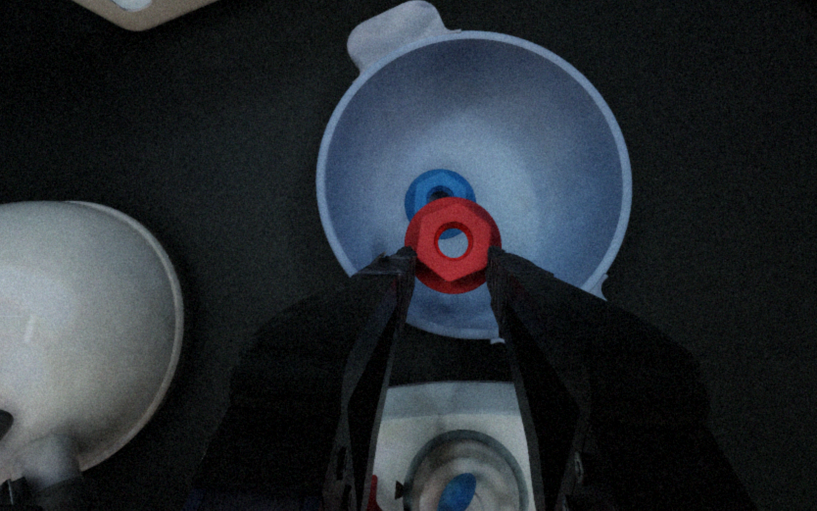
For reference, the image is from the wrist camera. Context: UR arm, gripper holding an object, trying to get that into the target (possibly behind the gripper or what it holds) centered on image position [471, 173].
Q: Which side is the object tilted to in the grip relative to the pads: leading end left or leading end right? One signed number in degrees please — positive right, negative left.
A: 1

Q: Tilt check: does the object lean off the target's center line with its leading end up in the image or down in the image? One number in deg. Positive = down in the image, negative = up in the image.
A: 1

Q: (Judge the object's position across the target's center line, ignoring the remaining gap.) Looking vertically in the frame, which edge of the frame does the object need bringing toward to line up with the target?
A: The top edge
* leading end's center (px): [452, 244]
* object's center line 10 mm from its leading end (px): [453, 241]
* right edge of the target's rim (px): [623, 172]
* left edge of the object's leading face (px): [404, 244]

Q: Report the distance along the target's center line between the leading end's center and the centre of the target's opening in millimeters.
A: Unclear from nearly end-on: roughly 0 to 8 mm. A side view would settle it.
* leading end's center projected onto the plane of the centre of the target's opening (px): [452, 244]
